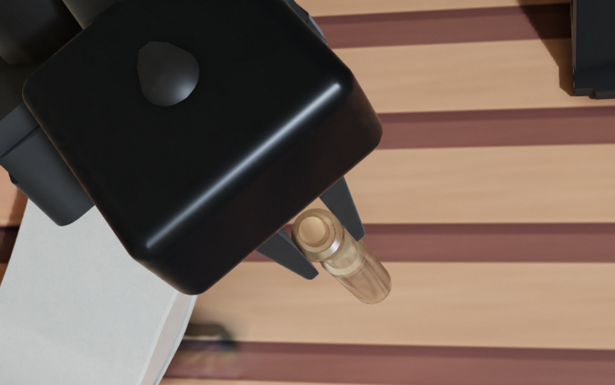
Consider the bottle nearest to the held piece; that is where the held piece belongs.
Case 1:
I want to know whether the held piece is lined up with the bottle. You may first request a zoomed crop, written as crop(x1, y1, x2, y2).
crop(260, 160, 370, 270)
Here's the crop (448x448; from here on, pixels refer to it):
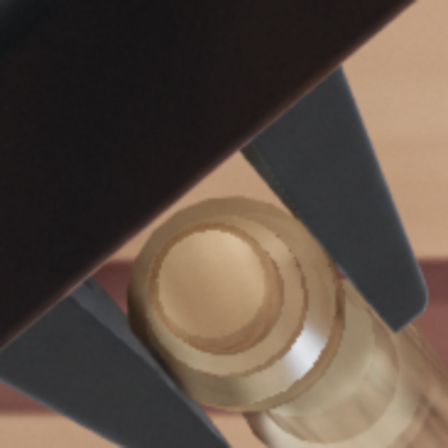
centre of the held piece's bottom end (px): (245, 312)
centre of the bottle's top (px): (299, 343)
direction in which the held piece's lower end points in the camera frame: [0.08, 0.10, 0.99]
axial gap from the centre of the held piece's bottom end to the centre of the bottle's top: 2 mm
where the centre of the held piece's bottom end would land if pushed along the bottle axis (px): (251, 318)
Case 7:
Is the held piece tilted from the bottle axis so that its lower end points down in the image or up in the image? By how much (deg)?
9 degrees up
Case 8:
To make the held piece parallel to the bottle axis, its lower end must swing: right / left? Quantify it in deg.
7 degrees right
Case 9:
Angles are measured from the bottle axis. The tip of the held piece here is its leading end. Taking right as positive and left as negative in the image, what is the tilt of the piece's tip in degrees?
-7°
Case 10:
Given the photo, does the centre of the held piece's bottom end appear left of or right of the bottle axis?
left
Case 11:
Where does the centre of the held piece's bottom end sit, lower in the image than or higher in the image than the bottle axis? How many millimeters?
2 mm higher
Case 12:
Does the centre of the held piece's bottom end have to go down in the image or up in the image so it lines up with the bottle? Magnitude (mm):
2 mm down
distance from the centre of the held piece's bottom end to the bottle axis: 4 mm
